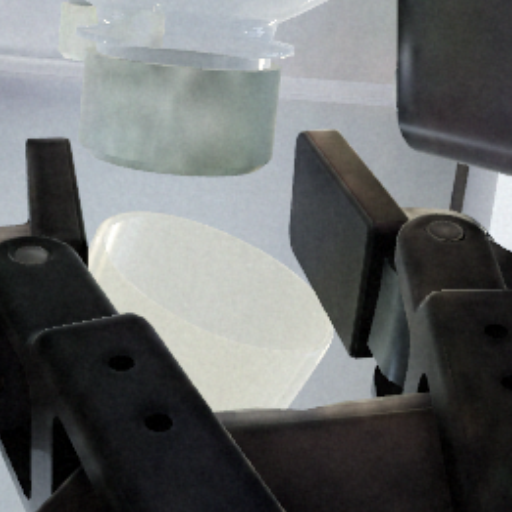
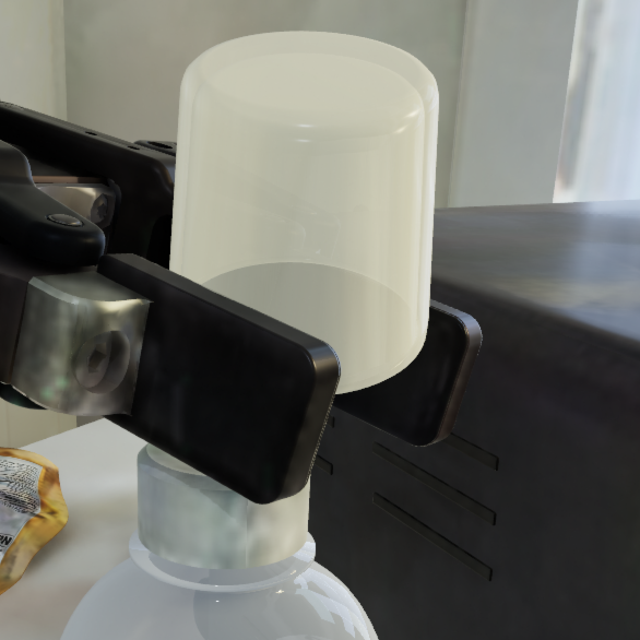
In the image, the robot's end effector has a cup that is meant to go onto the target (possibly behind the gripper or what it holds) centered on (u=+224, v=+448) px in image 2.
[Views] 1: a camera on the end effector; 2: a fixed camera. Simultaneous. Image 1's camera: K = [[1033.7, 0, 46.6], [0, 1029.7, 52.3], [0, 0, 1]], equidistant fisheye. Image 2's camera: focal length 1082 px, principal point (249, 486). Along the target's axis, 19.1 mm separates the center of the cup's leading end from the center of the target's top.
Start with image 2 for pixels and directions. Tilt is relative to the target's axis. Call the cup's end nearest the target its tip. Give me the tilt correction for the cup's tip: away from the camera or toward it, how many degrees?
Toward the camera, 19°

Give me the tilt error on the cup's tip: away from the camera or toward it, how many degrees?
Away from the camera, 19°

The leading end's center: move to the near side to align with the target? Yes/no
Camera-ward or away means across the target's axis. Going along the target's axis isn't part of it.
yes

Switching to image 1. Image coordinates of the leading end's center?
(218, 277)

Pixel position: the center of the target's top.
(174, 157)

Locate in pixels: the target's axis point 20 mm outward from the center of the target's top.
(160, 293)

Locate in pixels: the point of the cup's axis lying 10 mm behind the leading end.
(191, 330)

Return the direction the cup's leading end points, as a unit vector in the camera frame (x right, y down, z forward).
[0.35, -0.90, -0.26]

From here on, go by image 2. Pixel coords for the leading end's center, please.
(296, 322)

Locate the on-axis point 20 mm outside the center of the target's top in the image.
(227, 321)

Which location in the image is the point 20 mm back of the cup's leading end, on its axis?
(303, 200)

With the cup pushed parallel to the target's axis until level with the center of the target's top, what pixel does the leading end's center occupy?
(291, 441)

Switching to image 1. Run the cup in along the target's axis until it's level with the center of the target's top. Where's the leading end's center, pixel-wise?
(232, 153)

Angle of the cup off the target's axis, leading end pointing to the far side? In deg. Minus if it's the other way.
-7

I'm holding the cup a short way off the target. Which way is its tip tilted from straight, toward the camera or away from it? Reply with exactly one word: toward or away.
toward

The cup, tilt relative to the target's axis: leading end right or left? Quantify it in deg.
18° right

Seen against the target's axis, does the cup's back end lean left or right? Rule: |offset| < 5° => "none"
left
